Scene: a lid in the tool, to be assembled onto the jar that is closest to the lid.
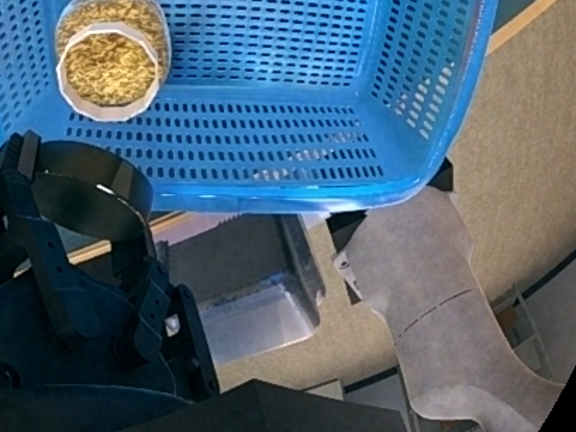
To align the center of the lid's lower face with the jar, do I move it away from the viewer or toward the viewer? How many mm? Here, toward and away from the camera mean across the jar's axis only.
toward, 30.4 mm
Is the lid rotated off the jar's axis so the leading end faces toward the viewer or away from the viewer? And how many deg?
toward, 22 degrees
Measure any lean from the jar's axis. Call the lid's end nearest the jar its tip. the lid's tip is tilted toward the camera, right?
yes
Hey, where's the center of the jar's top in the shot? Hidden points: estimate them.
(107, 78)
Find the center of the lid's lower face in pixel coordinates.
(91, 179)
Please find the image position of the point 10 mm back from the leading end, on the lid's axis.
(84, 197)
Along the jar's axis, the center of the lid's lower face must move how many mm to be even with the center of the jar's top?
50.9 mm
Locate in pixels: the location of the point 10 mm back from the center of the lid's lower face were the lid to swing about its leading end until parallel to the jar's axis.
(88, 193)
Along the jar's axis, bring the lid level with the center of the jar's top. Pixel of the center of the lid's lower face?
(101, 124)
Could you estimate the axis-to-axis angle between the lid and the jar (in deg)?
23 degrees
